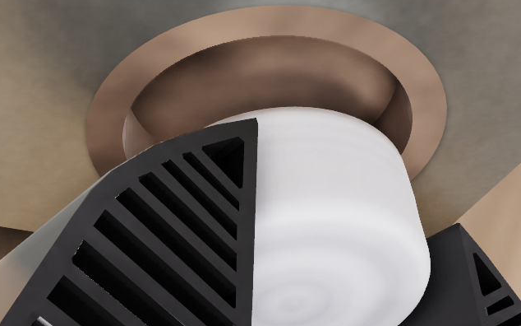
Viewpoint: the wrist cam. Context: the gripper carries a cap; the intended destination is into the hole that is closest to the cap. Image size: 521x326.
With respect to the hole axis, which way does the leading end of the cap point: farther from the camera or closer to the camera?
farther
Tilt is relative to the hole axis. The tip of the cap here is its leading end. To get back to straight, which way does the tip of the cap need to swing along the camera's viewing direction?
Toward the camera
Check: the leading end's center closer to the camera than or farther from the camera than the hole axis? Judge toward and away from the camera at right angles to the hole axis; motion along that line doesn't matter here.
farther
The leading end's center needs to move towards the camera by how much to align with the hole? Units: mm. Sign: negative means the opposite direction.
+7.9
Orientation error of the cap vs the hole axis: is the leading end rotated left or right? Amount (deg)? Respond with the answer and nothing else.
left, 3 deg
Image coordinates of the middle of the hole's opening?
[269, 140]
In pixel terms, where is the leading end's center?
[274, 204]
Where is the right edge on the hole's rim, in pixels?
[412, 125]
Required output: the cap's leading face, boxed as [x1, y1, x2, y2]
[138, 105, 405, 282]
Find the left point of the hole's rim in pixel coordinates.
[125, 156]
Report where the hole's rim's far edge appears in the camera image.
[278, 219]
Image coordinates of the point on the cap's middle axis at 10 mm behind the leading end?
[287, 275]
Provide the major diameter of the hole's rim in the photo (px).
291 px
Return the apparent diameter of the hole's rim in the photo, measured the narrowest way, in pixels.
183 px
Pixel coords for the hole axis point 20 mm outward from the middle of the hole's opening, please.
[287, 305]
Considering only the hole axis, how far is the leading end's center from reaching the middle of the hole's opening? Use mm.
3.1 mm
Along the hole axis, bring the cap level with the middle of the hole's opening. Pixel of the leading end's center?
[272, 182]
